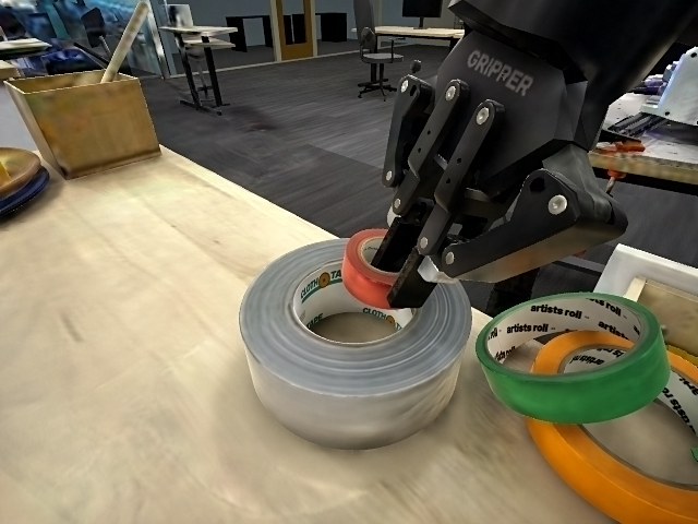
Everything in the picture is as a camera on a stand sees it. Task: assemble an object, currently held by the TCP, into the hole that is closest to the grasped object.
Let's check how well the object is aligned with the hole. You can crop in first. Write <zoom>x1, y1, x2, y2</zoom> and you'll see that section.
<zoom>230, 140, 570, 480</zoom>
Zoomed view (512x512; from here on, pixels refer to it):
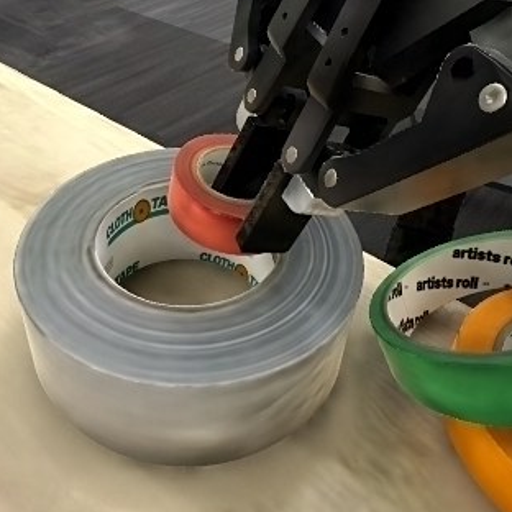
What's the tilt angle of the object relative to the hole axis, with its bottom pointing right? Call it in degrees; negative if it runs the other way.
-8.2
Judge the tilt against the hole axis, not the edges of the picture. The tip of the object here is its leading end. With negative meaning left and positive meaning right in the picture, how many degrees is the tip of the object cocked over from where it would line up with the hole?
-8.2°
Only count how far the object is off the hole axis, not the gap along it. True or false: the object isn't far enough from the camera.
False
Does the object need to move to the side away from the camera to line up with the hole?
No
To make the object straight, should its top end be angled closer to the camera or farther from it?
It should be angled farther from the camera.
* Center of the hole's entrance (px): x=188, y=236
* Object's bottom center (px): x=231, y=207
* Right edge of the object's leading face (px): x=295, y=216
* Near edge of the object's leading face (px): x=231, y=256
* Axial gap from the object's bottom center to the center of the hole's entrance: 9 mm
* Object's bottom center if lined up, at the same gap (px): x=188, y=219
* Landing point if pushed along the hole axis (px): x=230, y=224
